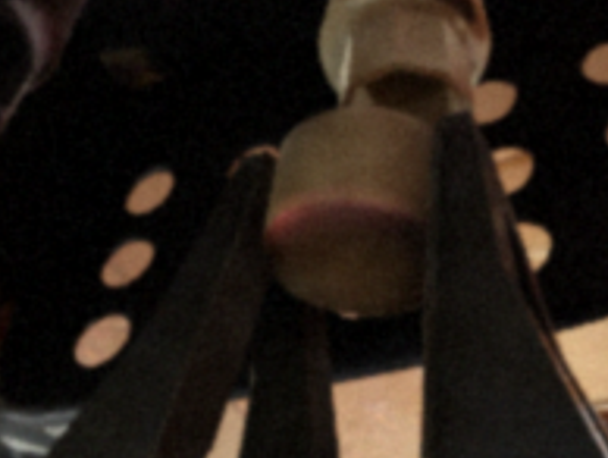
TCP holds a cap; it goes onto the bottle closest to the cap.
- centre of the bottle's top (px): (404, 117)
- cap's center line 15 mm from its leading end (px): (359, 241)
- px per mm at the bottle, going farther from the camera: 4.8
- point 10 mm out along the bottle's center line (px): (405, 157)
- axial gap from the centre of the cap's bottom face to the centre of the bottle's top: 12.6 mm
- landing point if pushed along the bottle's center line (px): (370, 118)
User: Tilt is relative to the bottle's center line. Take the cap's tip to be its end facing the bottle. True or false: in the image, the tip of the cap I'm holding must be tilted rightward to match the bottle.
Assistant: False
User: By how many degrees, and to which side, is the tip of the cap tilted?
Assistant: 3.7° to the right
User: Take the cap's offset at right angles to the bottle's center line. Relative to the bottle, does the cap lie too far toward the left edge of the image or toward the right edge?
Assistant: It lies too far toward the left edge.
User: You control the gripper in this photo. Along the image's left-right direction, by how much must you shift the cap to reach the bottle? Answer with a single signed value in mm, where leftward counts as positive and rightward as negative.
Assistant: -5.5 mm
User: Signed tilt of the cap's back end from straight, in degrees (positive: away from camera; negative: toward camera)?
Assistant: +3.4°
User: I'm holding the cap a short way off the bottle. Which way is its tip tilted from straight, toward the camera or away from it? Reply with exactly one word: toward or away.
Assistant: toward
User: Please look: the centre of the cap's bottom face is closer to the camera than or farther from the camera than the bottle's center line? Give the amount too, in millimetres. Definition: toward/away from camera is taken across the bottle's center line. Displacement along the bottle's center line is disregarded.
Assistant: 0.1 mm farther
